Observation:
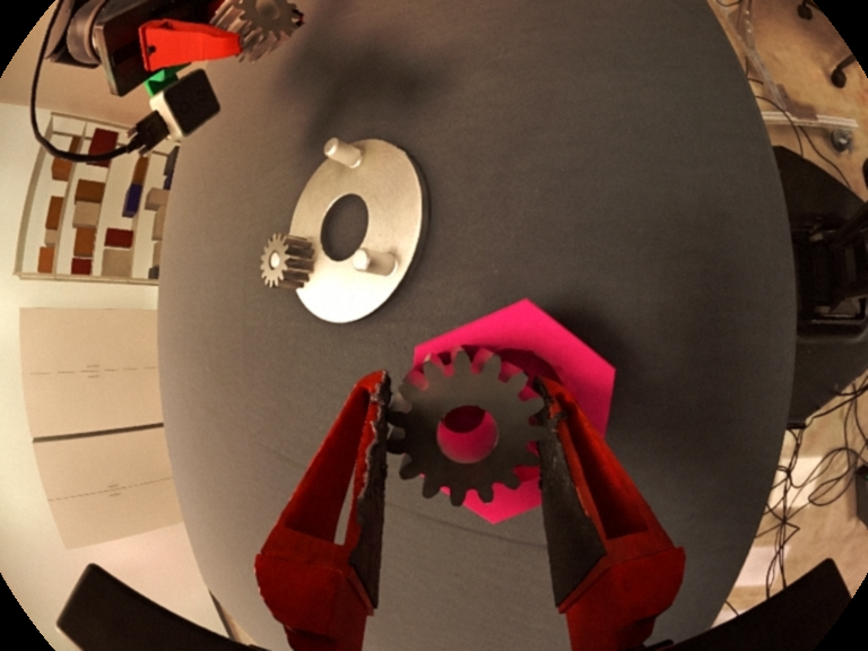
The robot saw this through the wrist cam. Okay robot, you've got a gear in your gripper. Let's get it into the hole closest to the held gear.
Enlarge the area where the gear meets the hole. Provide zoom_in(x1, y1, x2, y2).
zoom_in(190, 90, 640, 540)
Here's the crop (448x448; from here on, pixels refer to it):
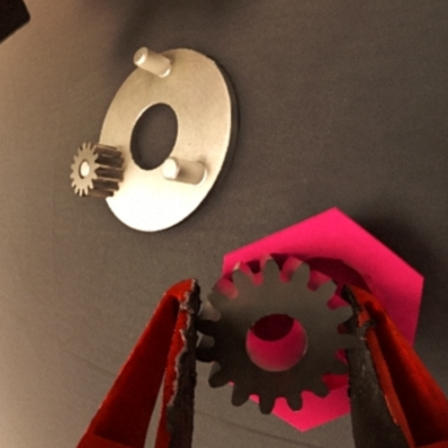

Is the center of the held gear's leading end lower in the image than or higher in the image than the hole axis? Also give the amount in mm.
higher, 3.4 mm

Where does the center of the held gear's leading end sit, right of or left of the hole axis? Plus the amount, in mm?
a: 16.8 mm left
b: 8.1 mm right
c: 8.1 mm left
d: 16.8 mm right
a

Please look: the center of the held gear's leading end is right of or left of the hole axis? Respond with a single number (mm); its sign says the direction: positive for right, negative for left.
-16.8

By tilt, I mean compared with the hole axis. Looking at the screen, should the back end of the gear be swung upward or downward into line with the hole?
upward

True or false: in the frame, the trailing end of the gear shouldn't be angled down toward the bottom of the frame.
True

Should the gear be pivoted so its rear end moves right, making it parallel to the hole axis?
no

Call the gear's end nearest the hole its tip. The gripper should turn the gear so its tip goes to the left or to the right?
So the tip goes to the right.

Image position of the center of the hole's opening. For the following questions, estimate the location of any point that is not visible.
[321, 327]

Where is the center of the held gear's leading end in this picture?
[270, 319]

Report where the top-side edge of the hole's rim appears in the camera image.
[322, 256]

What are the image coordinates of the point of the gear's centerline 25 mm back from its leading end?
[276, 342]

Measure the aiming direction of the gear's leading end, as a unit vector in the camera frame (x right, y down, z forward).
[0.02, 0.01, 1.00]

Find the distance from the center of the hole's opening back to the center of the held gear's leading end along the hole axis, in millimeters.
1.8 mm

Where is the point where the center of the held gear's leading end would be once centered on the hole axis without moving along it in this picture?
[322, 328]

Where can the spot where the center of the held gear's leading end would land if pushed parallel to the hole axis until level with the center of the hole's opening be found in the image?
[270, 318]

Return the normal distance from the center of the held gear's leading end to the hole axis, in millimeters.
17.1 mm
